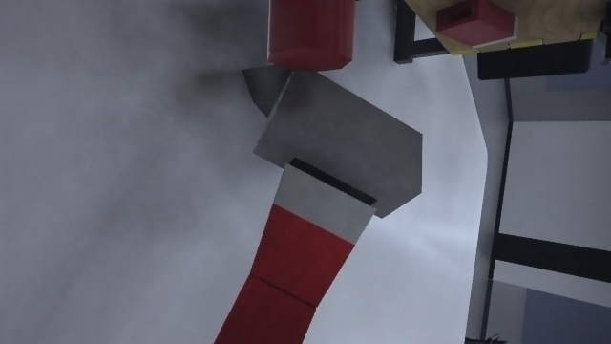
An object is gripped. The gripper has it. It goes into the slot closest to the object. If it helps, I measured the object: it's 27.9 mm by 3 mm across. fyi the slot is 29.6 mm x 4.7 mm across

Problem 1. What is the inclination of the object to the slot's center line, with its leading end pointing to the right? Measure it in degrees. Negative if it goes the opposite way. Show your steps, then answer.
Leading end at [330, 187]
30 mm back along its center line: [282, 290]
If it were straight, that would be at [305, 292]
The difference has a component of 23.9 px to the left
At about 4.33 px/mm, that's 23.9 / 4.33 = 5.5 mm
Its back end leans asin(5.5 / 30) = 11° that way, so its leading end points to the right
=> 11
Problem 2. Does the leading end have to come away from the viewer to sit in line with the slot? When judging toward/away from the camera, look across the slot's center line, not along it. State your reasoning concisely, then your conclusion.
Leading end at [330, 187], slot at [333, 182]
Gap along the axis ≈ 7.4 mm
Pushed straight in, it lands at [335, 167]
Its miss has a component of 14.8 px toward the viewer
Scale that way ≈ 2.13 px/mm
Offset = 14.8 / 2.13 = 6.9 mm
=> Yes
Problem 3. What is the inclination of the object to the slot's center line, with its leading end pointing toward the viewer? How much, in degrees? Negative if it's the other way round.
14
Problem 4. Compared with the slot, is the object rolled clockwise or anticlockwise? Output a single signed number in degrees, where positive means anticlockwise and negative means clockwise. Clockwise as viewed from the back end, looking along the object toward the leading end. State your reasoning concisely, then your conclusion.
Across its leading end, its midline runs from [285, 164] to [375, 210]
Matched to the slot, that would run from [287, 161] to [371, 212]
So it's rolled about 10° anticlockwise
=> 10
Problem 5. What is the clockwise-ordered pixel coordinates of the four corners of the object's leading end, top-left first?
[286, 162], [377, 208], [373, 211], [285, 166]
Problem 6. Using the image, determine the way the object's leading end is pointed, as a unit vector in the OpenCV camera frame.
[0.42, -0.81, 0.41]
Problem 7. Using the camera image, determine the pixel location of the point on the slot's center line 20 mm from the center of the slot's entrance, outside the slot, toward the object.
[320, 239]
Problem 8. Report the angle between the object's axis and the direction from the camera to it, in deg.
67
